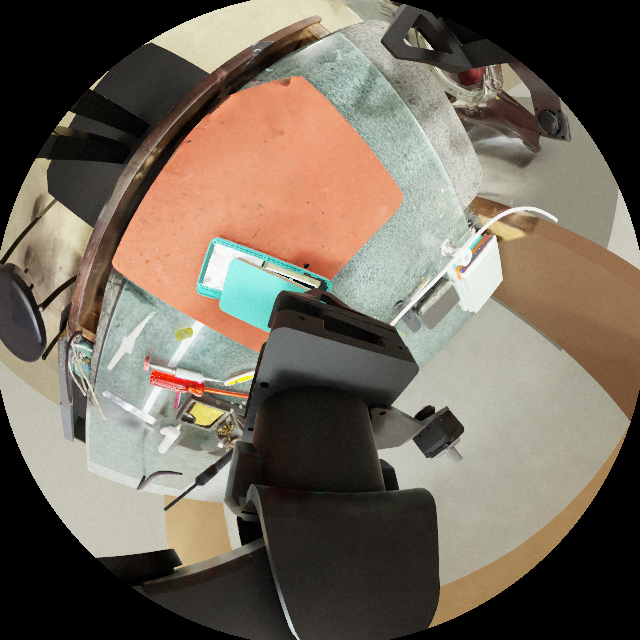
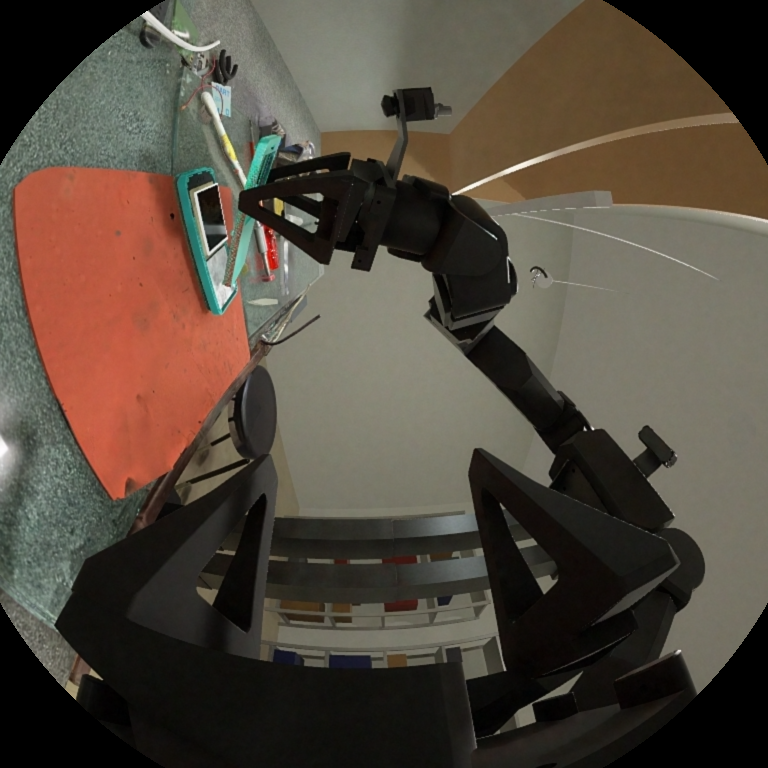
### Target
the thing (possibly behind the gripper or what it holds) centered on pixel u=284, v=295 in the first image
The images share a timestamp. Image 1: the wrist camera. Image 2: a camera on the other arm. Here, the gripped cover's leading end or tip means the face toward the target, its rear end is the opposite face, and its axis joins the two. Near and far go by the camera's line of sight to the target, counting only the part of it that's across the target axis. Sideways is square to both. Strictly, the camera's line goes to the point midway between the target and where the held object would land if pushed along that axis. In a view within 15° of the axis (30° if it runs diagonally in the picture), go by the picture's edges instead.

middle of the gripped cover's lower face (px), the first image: (290,308)
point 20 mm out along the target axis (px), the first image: (288,305)
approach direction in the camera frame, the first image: [-0.32, -0.53, 0.79]
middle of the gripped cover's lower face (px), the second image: (241,211)
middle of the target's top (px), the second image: (213,217)
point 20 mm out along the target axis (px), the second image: (234,213)
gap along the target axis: 27 mm
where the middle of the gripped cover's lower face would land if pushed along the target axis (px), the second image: (212,217)
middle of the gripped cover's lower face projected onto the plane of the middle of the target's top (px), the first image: (284,294)
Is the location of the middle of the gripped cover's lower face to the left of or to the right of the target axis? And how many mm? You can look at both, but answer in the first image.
right, 1 mm
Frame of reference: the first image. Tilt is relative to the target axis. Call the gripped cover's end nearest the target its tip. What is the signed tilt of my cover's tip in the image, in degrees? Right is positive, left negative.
21°
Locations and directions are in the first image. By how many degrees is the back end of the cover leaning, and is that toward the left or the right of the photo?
21°, toward the left.
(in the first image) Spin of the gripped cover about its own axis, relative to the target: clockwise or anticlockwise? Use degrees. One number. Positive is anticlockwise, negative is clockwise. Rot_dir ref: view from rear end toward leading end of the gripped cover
4
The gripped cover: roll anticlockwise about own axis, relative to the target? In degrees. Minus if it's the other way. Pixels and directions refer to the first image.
4
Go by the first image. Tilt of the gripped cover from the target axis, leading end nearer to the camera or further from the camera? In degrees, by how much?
further, 14°
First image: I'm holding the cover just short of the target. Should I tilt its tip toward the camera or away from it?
Toward the camera.
